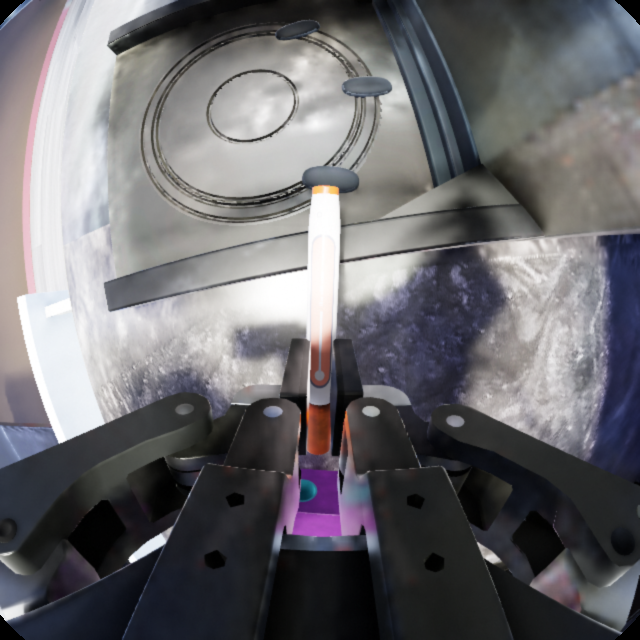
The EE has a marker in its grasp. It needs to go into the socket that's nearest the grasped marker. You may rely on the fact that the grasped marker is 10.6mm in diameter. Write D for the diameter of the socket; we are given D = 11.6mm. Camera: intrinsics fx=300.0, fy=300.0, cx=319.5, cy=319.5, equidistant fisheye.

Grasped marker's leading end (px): [317, 447]
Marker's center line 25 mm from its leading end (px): [319, 395]
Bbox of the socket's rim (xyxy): [289, 480, 315, 500]
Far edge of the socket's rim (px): [302, 480]
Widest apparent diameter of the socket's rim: 26 px
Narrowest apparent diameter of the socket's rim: 19 px
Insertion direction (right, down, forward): [-0.01, 0.94, 0.35]
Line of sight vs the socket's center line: 37 degrees

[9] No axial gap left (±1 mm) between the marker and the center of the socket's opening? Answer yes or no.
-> No
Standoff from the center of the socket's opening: 0.025 m
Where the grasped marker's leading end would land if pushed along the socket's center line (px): [317, 484]

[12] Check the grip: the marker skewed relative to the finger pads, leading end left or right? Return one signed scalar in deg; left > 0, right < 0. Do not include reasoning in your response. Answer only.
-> 0

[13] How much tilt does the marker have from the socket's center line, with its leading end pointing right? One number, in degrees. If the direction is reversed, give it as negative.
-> -1

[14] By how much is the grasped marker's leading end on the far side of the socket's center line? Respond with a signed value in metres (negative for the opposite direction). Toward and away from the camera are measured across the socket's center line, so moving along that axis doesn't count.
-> +0.004

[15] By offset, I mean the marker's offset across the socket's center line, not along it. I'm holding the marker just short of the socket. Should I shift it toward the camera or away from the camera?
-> I should shift it toward the camera.

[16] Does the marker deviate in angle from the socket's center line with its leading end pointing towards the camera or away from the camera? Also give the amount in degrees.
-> 4 degrees towards

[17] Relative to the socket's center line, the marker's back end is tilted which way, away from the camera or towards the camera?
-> Away
